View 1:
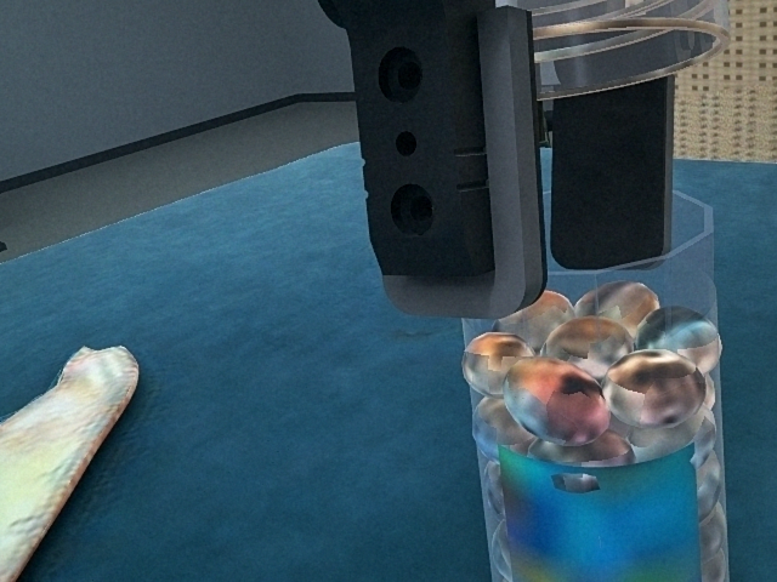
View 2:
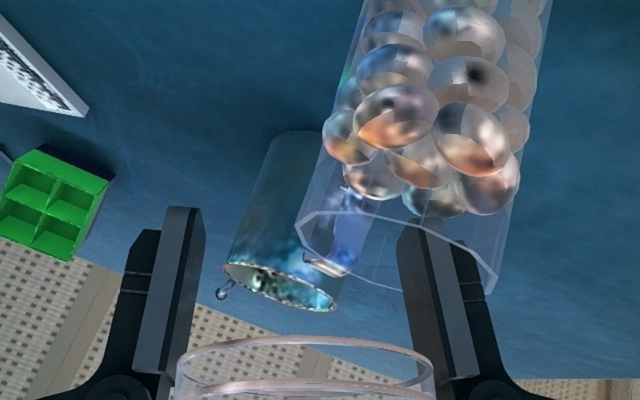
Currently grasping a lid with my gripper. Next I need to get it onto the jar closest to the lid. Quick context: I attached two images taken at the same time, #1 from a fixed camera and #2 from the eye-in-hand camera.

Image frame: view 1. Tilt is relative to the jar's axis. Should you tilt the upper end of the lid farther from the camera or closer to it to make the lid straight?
closer
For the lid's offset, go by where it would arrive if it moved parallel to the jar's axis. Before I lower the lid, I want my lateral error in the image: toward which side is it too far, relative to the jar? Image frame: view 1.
The left.
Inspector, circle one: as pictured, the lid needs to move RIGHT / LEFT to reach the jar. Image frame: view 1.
Right
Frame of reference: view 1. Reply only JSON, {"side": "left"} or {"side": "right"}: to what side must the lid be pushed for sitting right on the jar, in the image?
{"side": "right"}
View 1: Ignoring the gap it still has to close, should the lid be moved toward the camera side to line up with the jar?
No
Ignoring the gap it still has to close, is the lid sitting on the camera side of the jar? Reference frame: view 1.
Yes
